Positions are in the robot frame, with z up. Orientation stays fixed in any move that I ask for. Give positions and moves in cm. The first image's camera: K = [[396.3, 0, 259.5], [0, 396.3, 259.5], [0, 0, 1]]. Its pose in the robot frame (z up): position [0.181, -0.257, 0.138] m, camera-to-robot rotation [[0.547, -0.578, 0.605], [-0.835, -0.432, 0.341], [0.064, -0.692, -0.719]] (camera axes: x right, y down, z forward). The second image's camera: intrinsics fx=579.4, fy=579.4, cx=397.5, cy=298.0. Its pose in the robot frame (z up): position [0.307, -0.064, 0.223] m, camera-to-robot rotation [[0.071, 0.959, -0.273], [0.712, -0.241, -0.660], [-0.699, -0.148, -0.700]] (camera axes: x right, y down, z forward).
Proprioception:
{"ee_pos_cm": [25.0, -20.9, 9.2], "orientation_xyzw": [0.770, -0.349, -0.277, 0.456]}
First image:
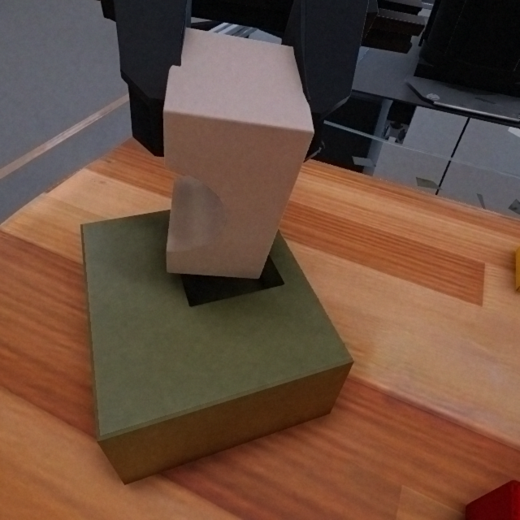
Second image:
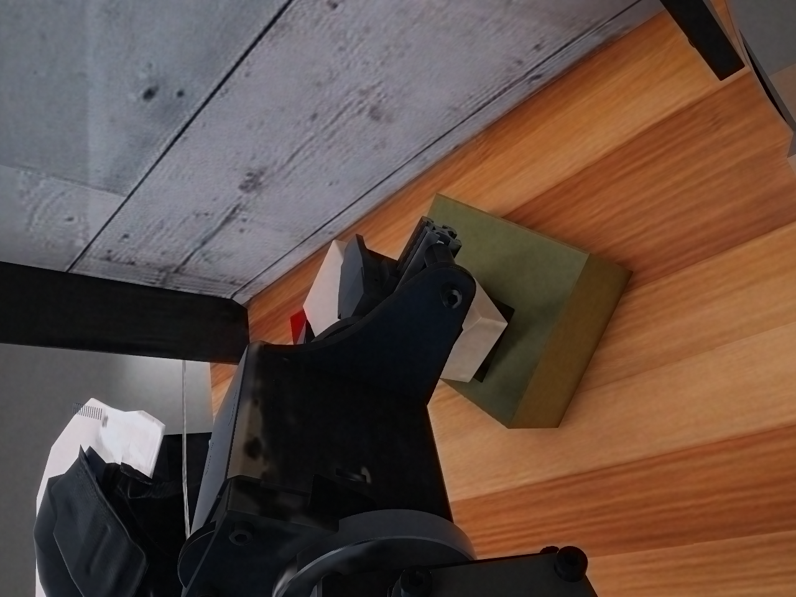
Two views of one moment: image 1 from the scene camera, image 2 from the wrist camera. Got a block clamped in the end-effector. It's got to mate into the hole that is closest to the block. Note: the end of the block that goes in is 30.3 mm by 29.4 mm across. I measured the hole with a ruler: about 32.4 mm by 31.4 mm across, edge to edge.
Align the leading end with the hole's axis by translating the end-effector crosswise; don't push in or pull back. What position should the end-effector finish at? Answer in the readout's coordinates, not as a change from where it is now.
[24.8, -21.5, 9.2]

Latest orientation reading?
[0.770, -0.349, -0.277, 0.456]
